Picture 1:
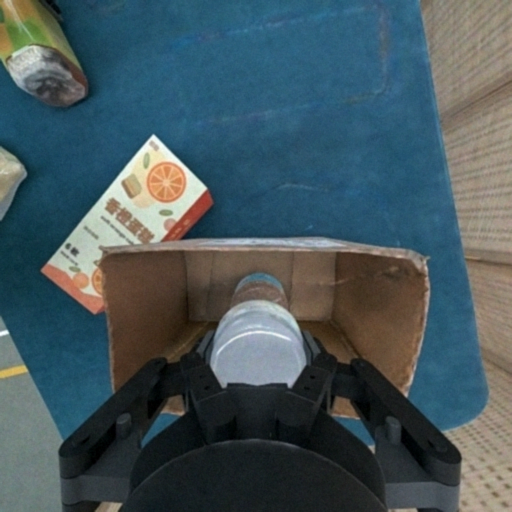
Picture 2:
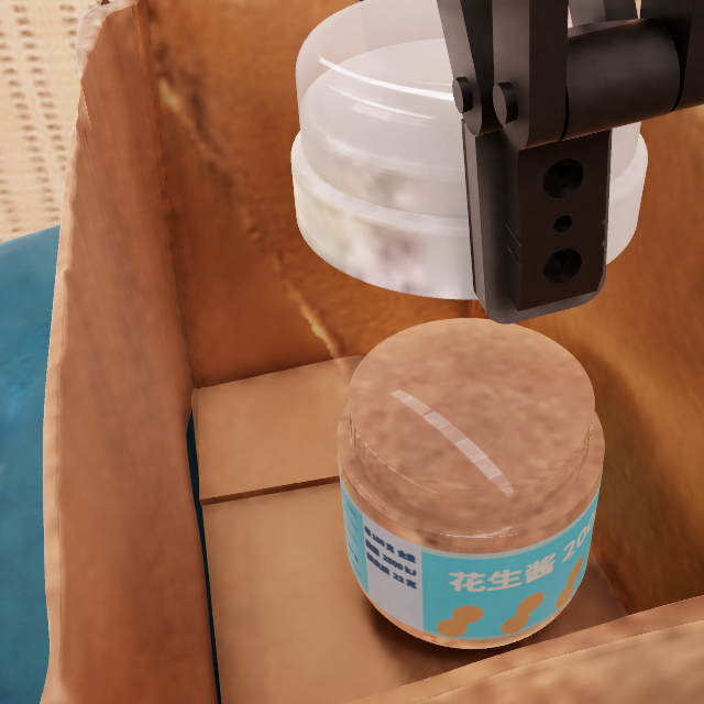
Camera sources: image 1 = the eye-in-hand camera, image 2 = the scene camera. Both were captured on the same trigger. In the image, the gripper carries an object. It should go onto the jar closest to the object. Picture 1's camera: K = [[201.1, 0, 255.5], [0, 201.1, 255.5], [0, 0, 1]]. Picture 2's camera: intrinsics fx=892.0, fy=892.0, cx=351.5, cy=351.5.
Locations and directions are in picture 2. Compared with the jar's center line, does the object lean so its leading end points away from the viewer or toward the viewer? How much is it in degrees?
Toward, 1°
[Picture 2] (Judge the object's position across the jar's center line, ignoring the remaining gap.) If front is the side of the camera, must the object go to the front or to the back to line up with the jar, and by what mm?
To the back, 1.3 mm.
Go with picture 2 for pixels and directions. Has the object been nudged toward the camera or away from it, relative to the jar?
Toward it
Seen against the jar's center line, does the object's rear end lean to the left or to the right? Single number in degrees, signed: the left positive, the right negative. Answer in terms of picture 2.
-1
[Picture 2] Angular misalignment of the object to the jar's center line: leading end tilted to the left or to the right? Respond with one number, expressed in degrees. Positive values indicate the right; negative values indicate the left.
-1
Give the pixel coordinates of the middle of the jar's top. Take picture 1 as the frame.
(259, 315)
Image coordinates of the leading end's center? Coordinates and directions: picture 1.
(258, 339)
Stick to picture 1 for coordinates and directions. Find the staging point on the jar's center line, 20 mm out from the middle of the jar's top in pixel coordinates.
(259, 323)
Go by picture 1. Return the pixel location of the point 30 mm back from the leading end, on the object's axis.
(258, 364)
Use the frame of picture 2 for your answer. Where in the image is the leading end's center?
(463, 204)
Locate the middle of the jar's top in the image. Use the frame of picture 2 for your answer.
(469, 391)
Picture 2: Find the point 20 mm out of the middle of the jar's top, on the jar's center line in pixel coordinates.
(471, 328)
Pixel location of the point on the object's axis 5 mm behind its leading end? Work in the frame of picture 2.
(464, 183)
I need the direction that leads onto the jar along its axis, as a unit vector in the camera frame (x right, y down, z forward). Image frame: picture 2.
[0.06, 0.78, 0.63]
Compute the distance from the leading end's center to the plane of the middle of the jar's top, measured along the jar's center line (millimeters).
54.0 mm
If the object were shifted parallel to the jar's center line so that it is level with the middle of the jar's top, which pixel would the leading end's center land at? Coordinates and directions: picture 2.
(460, 394)
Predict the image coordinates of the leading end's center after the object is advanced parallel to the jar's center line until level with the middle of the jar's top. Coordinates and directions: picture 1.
(258, 312)
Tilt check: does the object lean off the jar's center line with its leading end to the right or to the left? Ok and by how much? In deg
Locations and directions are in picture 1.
0°
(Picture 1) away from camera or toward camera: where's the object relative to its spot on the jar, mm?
toward camera, 2.5 mm
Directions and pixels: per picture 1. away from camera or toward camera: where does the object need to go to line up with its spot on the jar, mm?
away from camera, 2.5 mm
